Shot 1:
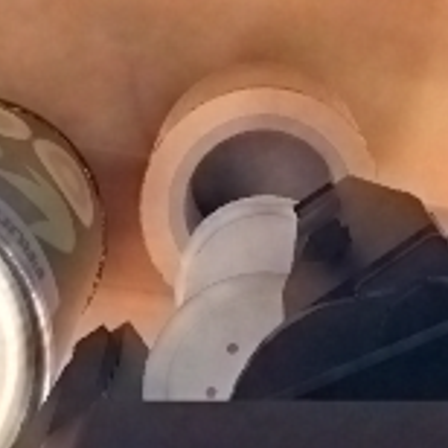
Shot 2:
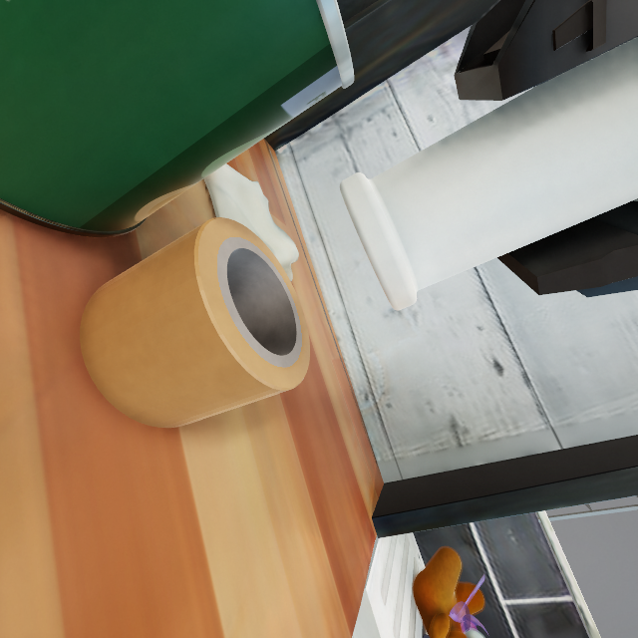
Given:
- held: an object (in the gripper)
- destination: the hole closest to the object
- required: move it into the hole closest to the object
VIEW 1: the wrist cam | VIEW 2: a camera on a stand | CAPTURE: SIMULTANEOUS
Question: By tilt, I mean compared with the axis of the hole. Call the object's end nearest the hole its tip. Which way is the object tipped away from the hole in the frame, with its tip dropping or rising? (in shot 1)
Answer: dropping
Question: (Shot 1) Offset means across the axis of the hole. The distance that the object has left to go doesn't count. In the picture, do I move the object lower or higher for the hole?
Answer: Move it higher in the picture.
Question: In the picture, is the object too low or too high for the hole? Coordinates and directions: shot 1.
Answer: It's too low in the picture.
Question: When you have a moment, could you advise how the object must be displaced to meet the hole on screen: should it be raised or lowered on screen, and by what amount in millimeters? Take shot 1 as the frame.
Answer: Raised, 5.5 mm
